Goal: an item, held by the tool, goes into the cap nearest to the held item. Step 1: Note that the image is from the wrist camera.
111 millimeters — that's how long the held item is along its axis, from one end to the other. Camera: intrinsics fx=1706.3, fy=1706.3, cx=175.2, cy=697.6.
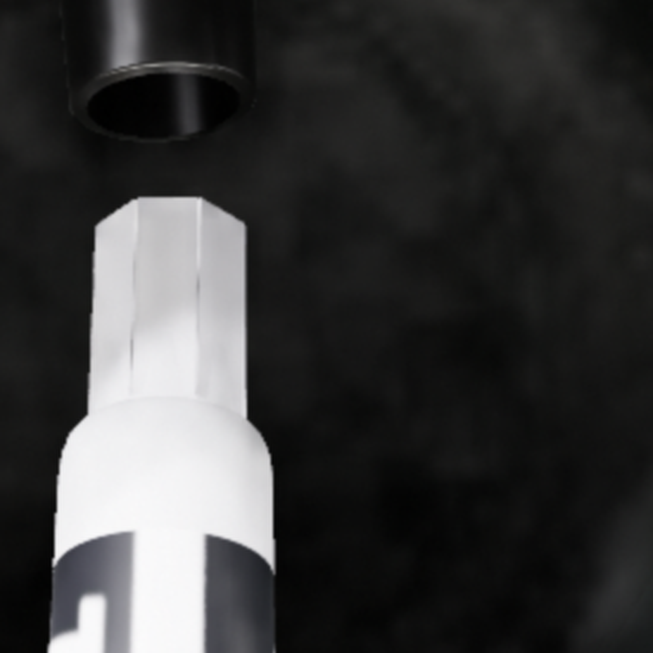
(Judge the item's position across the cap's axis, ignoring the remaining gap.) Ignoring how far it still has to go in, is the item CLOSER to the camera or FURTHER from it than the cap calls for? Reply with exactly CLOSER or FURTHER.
CLOSER

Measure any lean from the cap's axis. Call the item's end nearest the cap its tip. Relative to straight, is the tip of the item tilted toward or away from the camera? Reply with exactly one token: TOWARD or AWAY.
AWAY

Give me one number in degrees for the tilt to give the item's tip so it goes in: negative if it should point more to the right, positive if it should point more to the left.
+4°

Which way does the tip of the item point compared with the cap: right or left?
Right

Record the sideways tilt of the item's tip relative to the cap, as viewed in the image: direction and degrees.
Right, 4°
